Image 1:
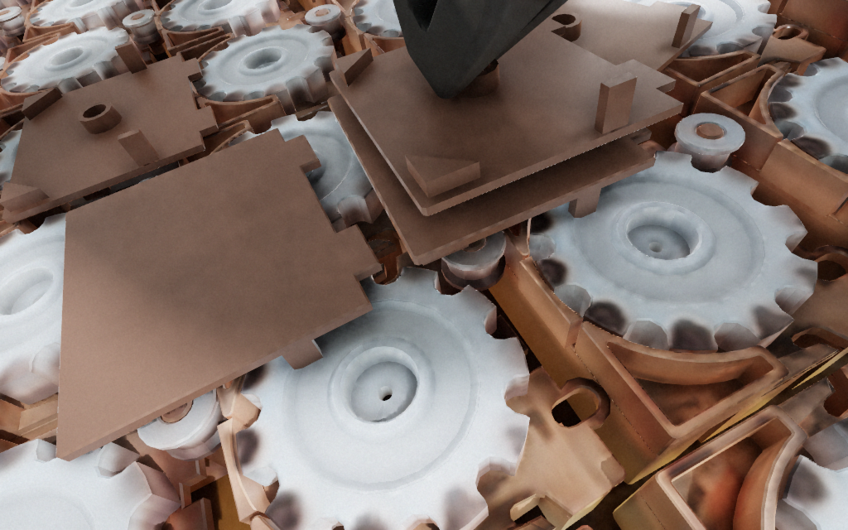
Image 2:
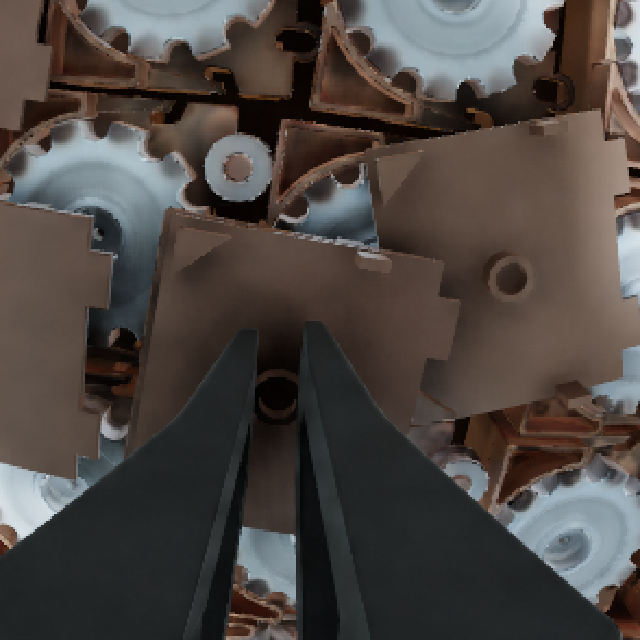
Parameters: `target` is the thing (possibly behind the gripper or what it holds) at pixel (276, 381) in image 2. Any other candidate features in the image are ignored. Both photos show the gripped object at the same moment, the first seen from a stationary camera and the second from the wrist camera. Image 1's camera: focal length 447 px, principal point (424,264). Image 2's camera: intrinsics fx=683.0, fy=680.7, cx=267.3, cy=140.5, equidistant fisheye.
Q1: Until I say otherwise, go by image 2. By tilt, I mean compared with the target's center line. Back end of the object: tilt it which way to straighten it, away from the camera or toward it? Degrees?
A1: Away from the camera, 4.0°

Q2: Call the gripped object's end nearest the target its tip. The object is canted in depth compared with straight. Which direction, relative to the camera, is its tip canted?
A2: Away from the camera

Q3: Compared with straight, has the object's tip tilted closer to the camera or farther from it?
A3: Farther from the camera.

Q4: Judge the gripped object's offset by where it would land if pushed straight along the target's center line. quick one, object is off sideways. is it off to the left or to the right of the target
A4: to the right
